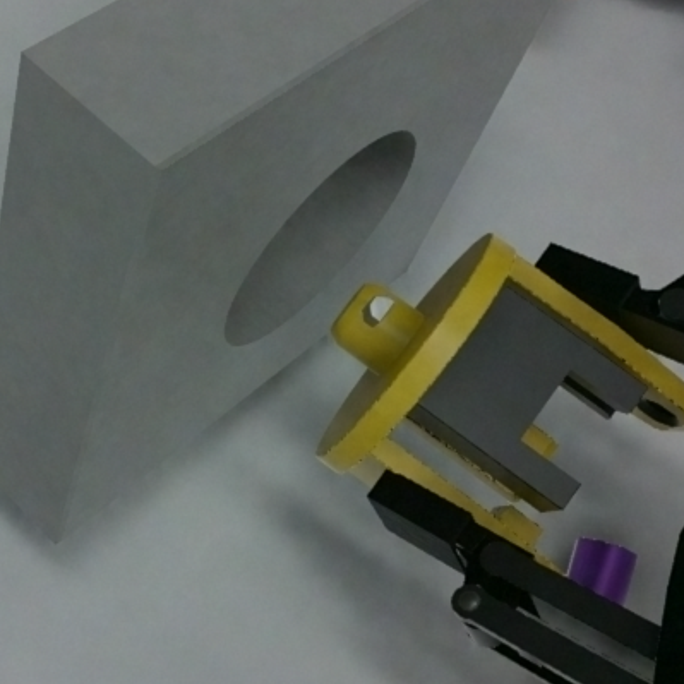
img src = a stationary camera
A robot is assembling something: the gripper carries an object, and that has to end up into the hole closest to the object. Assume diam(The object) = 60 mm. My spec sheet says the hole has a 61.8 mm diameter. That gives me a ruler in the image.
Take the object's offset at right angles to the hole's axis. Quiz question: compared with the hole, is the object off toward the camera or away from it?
Toward it
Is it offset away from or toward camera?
Toward
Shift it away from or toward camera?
Away
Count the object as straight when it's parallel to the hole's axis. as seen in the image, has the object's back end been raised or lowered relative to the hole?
it's been raised.
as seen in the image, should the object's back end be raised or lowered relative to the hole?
it should be lowered.
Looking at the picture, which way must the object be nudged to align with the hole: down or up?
Up
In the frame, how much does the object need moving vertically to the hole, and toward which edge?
6.9 mm, toward the top edge
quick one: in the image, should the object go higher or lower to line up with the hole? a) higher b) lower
a
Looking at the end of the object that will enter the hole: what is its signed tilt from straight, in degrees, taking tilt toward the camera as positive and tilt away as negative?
16°
